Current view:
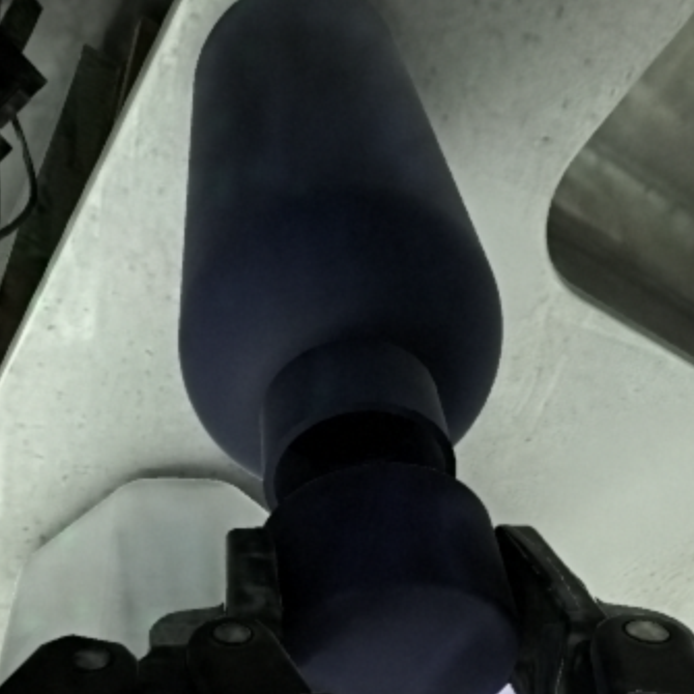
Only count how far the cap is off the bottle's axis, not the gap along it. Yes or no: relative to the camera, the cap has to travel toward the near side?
Yes
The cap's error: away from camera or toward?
Away from the camera.
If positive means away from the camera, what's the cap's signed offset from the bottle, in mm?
+4.0 mm
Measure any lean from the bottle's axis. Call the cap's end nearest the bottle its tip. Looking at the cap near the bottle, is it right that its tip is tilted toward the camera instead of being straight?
Yes
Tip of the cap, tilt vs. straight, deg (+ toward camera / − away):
3°
